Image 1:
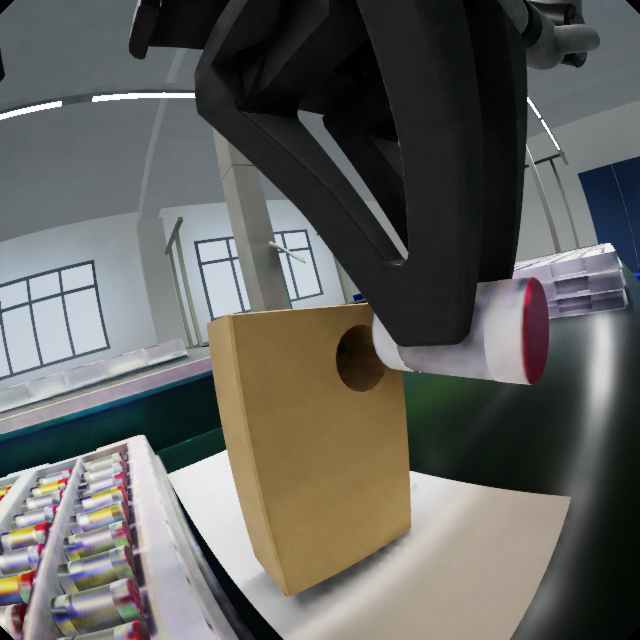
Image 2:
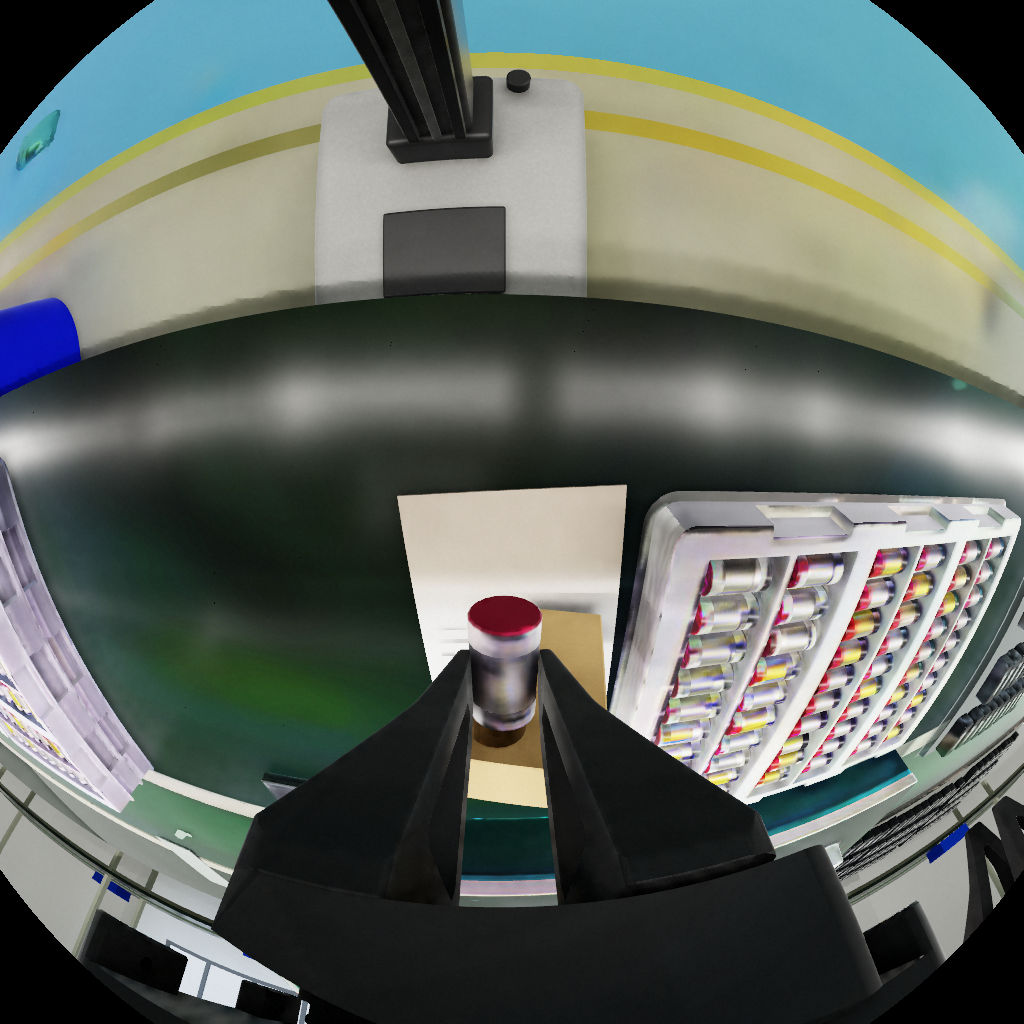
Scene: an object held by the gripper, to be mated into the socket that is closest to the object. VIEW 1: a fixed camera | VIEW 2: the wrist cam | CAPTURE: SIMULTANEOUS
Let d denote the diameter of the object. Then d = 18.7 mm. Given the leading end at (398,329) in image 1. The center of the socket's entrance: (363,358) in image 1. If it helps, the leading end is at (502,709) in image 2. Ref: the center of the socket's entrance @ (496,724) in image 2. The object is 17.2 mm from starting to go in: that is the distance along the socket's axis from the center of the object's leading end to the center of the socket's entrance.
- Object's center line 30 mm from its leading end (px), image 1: (520,330)
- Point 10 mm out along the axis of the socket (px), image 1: (387,358)
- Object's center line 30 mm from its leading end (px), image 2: (504,625)
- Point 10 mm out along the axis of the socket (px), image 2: (497,705)
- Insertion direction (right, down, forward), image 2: [-0.05, 0.92, 0.40]
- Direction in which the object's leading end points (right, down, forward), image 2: [-0.03, 0.95, 0.31]
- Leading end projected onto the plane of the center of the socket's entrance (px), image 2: (500,742)
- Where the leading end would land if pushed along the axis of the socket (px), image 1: (353,334)
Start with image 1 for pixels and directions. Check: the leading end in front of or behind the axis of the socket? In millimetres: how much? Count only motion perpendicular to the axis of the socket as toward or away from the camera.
In front, 3.3 mm
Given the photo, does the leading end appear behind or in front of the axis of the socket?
In front
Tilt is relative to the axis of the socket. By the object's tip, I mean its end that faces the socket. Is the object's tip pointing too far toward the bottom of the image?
No
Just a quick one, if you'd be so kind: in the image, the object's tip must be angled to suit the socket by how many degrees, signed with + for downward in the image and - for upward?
+4.6°
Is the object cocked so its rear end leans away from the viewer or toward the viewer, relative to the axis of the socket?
Away
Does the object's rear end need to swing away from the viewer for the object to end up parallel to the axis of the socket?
No
